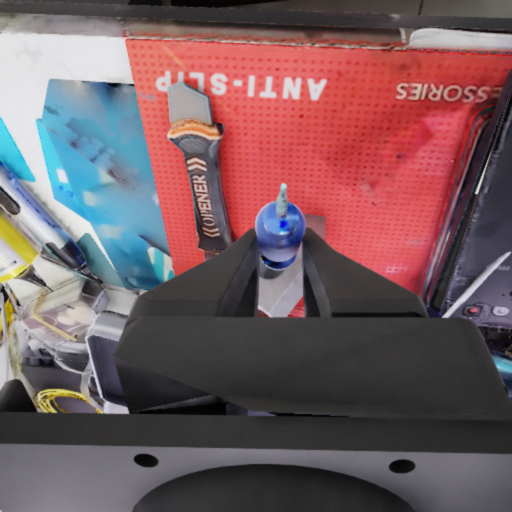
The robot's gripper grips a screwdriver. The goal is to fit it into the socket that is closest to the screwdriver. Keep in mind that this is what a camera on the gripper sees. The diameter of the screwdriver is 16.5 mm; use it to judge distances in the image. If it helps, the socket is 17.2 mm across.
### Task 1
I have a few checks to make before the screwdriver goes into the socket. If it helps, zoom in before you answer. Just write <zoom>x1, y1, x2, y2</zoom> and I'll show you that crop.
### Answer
<zoom>190, 180, 370, 360</zoom>
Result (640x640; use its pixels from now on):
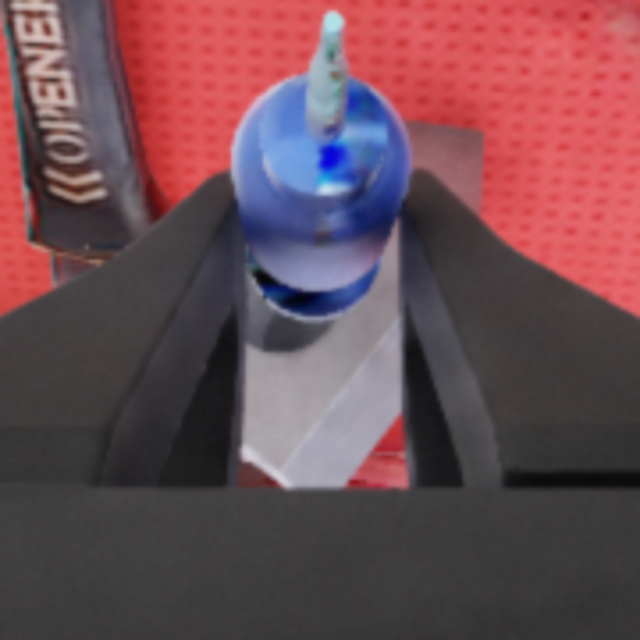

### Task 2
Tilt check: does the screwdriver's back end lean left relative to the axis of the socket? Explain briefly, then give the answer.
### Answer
Leading end at (313, 257)
50 mm back along its center line: (318, 196)
If it were straight, that would be at (207, 86)
The difference has a component of 103.9 px right
At about 9.81 px/mm, that's 103.9 / 9.81 = 10.6 mm
Its back end leans asin(10.6 / 50) = 12° that way, so its leading end points left
So: No

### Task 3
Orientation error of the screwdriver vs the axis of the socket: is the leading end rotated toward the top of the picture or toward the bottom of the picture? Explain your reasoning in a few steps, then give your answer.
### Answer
Leading end at (313, 257)
50 mm back along its center line: (318, 196)
If it were straight, that would be at (207, 86)
The difference has a component of 111.0 px toward the bottom of the picture
At about 9.13 px/mm, that's 111.0 / 9.13 = 12.2 mm
Its back end leans asin(12.2 / 50) = 14° that way, so its leading end points toward the top of the picture
So: Up

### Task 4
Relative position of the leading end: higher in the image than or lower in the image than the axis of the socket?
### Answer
Lower

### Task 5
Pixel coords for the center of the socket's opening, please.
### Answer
(283, 294)

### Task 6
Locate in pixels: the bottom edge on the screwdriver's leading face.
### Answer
(314, 322)

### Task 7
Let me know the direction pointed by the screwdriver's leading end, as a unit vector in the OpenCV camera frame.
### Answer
[0.04, 0.11, 0.99]

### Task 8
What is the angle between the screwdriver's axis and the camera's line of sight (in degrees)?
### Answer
7

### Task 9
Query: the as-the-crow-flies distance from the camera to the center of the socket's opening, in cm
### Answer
23.4 cm

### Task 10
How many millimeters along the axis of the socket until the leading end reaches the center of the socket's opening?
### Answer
18.5 mm

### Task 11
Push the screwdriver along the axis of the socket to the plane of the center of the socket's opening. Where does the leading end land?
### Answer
(341, 304)
